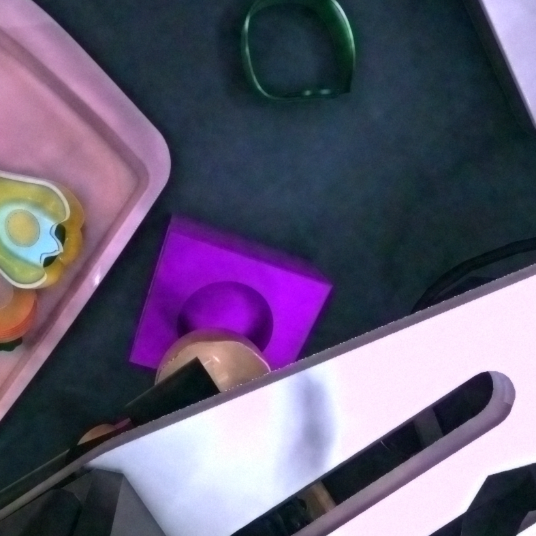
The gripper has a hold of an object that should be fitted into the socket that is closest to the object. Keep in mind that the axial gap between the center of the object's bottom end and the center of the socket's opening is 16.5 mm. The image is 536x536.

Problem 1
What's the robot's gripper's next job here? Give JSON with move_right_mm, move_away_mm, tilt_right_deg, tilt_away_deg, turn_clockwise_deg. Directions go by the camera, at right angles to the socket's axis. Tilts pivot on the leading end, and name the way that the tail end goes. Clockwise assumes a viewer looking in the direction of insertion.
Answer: {"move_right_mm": 8.6, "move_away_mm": -4.6, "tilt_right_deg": -2, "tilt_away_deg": -1, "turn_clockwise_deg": 0}
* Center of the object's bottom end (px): [209, 355]
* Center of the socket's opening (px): [225, 327]
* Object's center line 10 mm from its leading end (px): [211, 367]
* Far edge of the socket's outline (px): [230, 369]
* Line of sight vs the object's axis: 30°
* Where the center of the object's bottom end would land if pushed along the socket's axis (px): [208, 338]
